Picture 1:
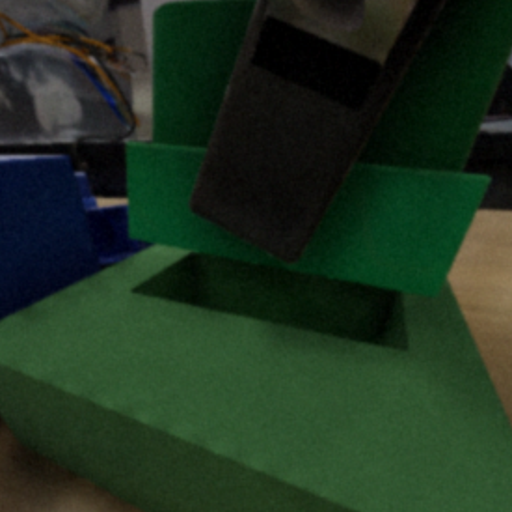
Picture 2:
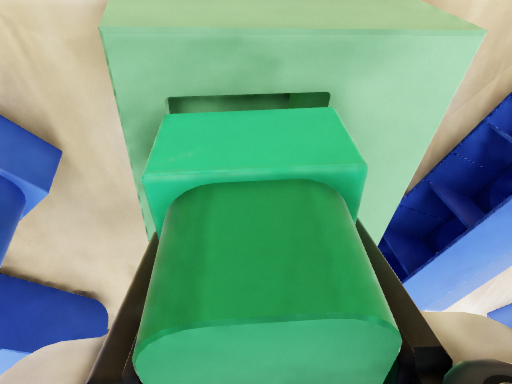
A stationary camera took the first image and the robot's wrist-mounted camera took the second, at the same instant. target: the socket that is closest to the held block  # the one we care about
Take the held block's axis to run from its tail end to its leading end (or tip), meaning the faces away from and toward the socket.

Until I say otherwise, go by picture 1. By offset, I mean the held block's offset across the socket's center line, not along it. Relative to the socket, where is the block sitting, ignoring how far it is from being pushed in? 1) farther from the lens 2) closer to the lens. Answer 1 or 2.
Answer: 2
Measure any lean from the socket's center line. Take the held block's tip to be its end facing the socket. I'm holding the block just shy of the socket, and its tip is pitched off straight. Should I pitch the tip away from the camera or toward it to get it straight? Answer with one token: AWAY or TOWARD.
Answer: AWAY
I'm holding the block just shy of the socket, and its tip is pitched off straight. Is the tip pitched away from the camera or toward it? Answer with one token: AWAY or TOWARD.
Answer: TOWARD
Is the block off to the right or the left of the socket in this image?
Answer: The right
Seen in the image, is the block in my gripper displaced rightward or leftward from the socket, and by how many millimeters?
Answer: Rightward, 2 mm
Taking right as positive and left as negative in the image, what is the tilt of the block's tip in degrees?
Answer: -6°
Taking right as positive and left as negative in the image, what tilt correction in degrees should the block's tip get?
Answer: 6°
